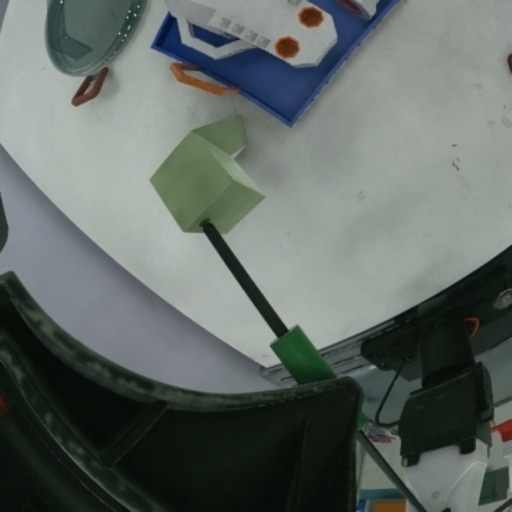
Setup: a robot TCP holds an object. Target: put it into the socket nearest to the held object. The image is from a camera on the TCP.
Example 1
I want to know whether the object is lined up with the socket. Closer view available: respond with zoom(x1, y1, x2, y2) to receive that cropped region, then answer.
zoom(160, 190, 260, 290)
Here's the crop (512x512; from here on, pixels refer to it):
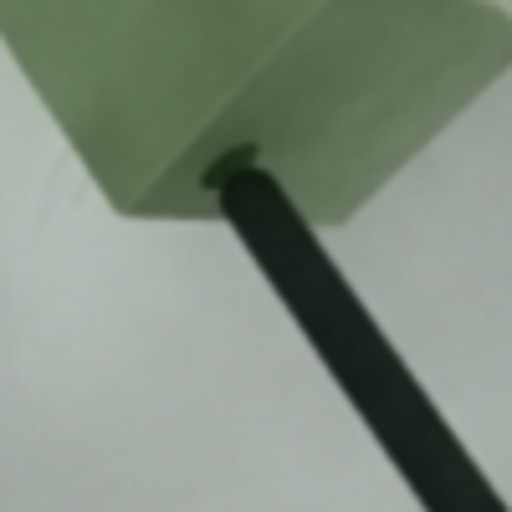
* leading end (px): (233, 173)
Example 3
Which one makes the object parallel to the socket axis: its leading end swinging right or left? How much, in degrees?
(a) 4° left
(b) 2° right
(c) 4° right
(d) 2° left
d
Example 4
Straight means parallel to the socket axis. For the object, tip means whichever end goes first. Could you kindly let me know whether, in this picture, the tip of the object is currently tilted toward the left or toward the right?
The tip is tilted toward the right.
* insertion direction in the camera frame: [-0.60, -0.78, 0.18]
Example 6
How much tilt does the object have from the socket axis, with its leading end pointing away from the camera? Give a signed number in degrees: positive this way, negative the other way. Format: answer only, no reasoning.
3
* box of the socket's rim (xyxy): [200, 142, 260, 190]
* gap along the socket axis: 2.0 mm
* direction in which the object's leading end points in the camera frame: [-0.58, -0.79, 0.23]
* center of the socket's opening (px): (230, 166)
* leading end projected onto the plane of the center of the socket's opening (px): (222, 158)
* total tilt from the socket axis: 3°
